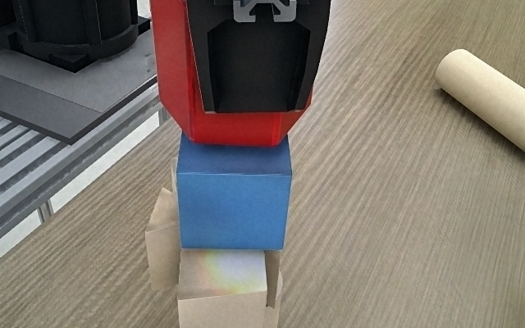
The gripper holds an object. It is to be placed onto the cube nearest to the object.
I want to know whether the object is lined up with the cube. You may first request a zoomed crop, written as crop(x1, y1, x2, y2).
crop(90, 0, 340, 250)
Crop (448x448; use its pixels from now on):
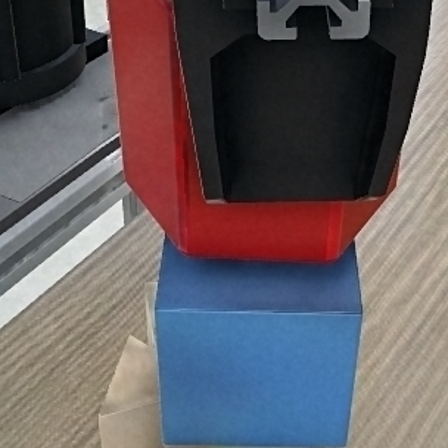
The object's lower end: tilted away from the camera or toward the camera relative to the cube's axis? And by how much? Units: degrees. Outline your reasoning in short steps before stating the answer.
If it were straight, the object would be seen about 57° from end-on
It's seen about 54° from end-on
Its top leans 57 - 54 = 3° toward the camera, so its lower end points away from the camera
Answer: Away, 3°
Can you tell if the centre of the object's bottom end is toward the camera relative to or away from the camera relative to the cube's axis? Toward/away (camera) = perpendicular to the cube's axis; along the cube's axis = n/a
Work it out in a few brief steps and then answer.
Lower end at (261, 184), cube at (260, 249)
Gap along the axis ≈ 3.9 mm
Pushed straight on, it lands at (260, 203)
Its miss has a component of 46.2 px away from the camera
Scale that way ≈ 3.6 px/mm
Offset = 46.2 / 3.6 = 12.8 mm
Answer: Away
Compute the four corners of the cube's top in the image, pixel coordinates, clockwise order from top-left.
(168, 193), (351, 199), (365, 315), (152, 310)
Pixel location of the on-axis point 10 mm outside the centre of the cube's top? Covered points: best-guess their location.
(262, 197)
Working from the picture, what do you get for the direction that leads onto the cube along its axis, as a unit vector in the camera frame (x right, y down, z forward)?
[-0.06, 0.77, 0.64]
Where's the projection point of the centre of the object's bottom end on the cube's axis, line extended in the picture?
(260, 229)
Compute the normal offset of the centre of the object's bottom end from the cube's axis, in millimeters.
12.8 mm
